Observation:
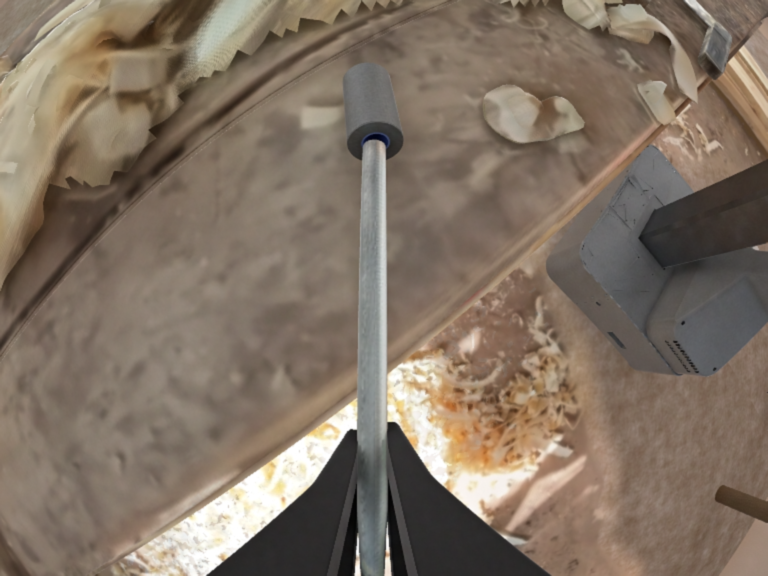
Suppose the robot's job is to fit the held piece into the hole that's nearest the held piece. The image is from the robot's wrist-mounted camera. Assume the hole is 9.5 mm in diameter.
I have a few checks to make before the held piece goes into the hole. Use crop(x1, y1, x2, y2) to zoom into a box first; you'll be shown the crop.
crop(320, 110, 420, 210)
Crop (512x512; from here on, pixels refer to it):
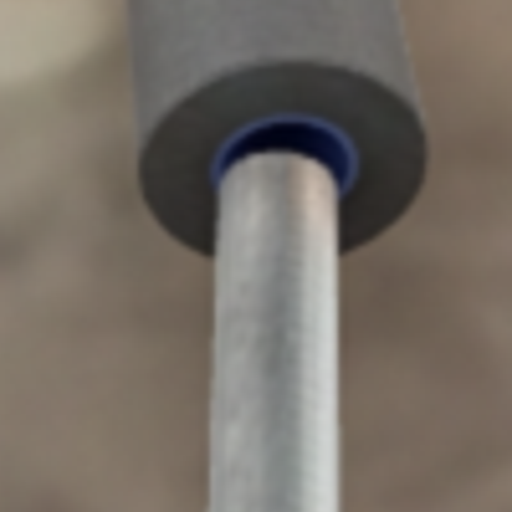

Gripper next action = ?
Swing the held piece's rear end 6° to the right and 2° toward the viewer, pivoting on its leading end. Shift the held piece 0.07 cm to the right. Then guide it straight in.
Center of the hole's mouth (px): (284, 170)
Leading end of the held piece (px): (277, 183)
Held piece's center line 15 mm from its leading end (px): (275, 343)
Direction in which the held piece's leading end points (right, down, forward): [0.00, -0.93, 0.37]
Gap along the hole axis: 0.17 cm
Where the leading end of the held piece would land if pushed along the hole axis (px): (275, 167)
